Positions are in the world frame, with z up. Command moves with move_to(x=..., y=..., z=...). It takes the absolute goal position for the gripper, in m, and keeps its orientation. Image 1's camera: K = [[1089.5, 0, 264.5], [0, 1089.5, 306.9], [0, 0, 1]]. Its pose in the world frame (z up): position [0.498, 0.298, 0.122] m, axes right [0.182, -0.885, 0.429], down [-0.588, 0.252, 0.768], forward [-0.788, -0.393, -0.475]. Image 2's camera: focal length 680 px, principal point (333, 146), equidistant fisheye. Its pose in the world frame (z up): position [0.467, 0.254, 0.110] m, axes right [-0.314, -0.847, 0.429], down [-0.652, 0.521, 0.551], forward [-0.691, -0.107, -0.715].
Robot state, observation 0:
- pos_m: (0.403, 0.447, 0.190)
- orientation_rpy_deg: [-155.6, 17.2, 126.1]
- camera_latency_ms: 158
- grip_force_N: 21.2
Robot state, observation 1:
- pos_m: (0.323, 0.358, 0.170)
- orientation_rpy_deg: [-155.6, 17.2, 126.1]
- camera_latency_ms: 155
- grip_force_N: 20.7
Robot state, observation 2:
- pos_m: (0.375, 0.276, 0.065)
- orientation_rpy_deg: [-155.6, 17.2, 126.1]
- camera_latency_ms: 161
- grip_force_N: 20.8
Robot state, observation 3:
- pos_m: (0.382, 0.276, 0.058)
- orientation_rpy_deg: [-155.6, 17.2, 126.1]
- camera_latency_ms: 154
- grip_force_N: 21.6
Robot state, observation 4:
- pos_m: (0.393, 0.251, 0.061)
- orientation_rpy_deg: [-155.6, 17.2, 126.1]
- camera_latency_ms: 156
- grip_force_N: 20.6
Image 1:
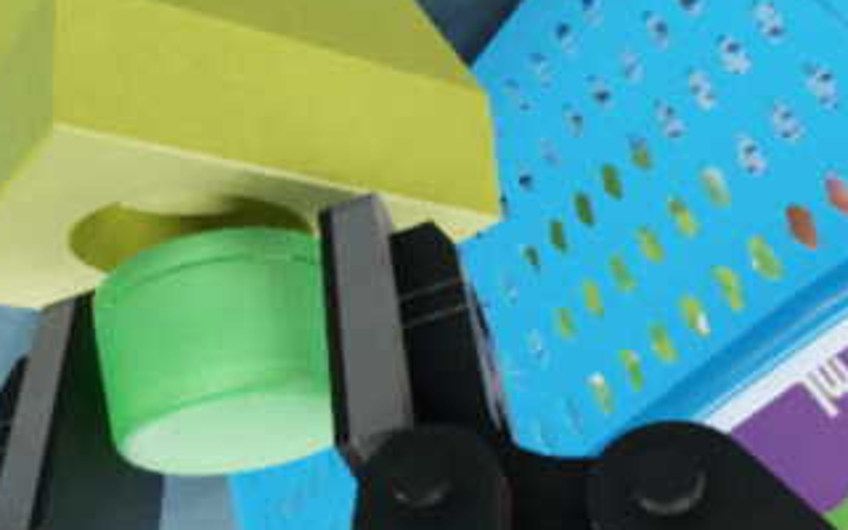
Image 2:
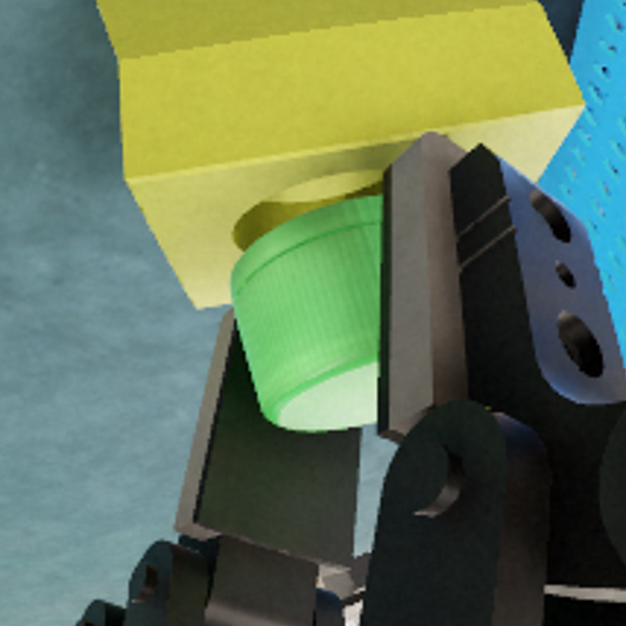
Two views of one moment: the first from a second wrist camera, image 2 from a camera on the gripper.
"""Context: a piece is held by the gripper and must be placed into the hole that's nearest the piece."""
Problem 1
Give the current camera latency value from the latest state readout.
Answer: 156 ms

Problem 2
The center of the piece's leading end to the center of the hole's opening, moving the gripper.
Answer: move_to(x=0.386, y=0.248, z=0.048)

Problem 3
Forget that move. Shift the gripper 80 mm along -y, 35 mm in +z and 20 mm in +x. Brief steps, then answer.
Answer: Now at (0.393, 0.251, 0.061)
Move by (0.020, -0.080, 0.035)
x: 0.393 + 0.020 = 0.413
y: 0.251 - 0.080 = 0.171
z: 0.061 + 0.035 = 0.096
Answer: move_to(x=0.413, y=0.171, z=0.096)

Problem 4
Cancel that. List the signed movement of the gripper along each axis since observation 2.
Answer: (0.018, -0.025, -0.004)
